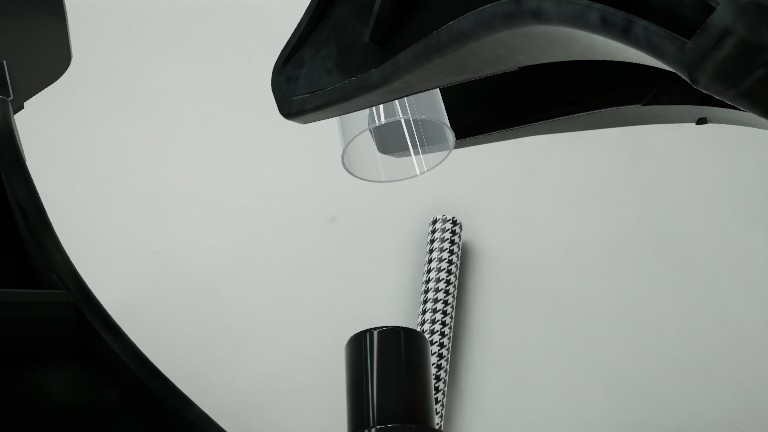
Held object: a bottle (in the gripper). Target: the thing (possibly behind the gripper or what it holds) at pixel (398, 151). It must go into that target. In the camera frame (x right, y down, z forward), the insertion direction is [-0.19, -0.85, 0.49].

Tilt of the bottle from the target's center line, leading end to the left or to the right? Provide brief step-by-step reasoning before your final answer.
Leading end at (386, 341)
10 mm back along its center line: (389, 390)
If it were straight, that would be at (397, 390)
The difference has a component of 7.6 px to the left
At about 5.44 px/mm, that's 7.6 / 5.44 = 1.4 mm
Its rear end leans asin(1.4 / 10) = 8° that way, so its leading end points to the right
Final answer: right
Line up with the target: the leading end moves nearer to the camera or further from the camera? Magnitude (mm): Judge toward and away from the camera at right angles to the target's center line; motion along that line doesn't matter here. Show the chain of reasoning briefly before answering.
Leading end at (386, 341), target at (398, 151)
Gap along the axis ≈ 34.1 mm
Pushed straight in, it lands at (354, 188)
Its miss has a component of 26.6 px further from the camera
Scale that way ≈ 2.64 px/mm
Offset = 26.6 / 2.64 = 10.1 mm
Final answer: nearer, 10.1 mm
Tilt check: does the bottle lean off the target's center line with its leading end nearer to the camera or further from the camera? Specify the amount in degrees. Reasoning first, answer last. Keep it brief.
If it were straight, the bottle would be seen about 66° from end-on
It's seen about 65° from end-on
Its rear end leans 66 - 65 = 1° nearer to the camera, so its leading end points further from the camera
Final answer: further, 1°
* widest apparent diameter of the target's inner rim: 111 px
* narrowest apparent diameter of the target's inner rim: 59 px
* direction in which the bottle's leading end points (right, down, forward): [-0.05, -0.86, 0.51]
